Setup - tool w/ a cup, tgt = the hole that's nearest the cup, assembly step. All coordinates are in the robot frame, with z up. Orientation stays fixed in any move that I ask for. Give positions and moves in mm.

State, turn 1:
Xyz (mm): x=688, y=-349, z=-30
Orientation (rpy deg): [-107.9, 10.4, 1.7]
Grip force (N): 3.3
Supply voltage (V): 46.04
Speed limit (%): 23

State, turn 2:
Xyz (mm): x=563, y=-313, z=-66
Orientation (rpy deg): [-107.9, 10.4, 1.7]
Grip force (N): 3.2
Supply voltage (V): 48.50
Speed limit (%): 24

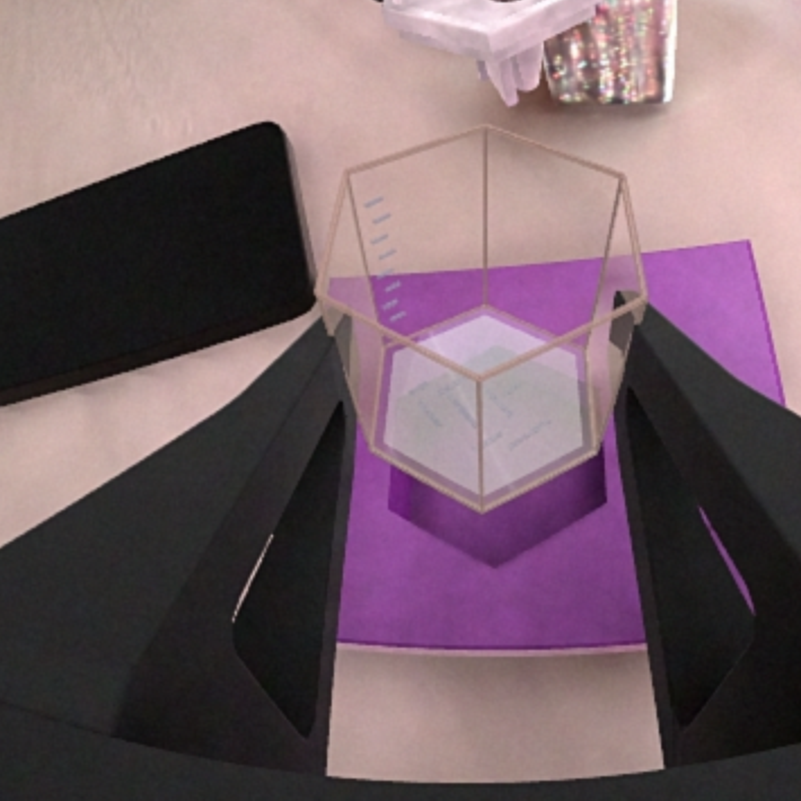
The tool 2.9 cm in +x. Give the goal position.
x=592, y=-313, z=-66
